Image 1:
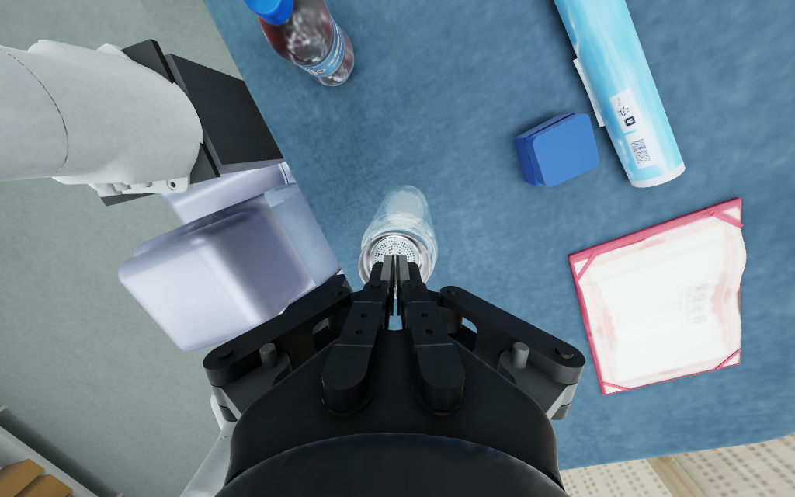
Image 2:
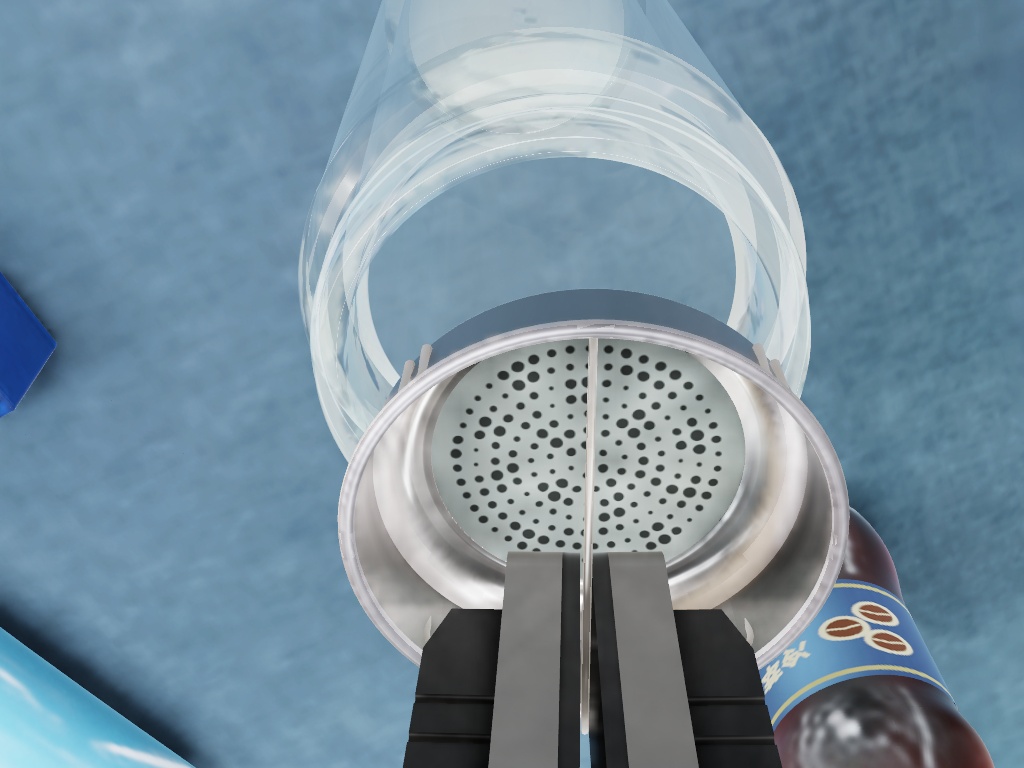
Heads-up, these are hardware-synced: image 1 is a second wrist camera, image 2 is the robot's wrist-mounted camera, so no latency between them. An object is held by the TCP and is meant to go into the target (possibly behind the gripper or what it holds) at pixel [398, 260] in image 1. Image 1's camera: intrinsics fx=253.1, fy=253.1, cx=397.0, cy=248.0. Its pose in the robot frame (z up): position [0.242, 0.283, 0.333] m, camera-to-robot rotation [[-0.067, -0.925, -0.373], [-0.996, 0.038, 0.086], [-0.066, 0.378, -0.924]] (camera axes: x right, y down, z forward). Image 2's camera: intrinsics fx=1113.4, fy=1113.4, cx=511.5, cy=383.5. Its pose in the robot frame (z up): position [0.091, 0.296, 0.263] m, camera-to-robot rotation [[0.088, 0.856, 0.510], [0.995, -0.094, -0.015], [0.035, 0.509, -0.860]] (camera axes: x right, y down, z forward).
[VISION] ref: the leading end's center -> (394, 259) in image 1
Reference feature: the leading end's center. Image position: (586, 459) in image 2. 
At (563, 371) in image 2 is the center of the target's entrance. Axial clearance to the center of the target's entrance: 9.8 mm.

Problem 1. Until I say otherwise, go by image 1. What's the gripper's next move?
Swing the object's rear end 3 degrees to the left and 2 degrees away from the viewer, pivoting on its leading end. Move the object 0.003 m to the right and 0.006 m away from the viewer. Then guide it straight in.
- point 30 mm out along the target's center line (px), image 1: (395, 279)
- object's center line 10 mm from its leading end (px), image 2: (589, 515)
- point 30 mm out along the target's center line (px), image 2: (587, 529)
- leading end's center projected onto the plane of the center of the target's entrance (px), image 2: (578, 413)
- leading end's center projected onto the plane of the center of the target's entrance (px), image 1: (395, 254)
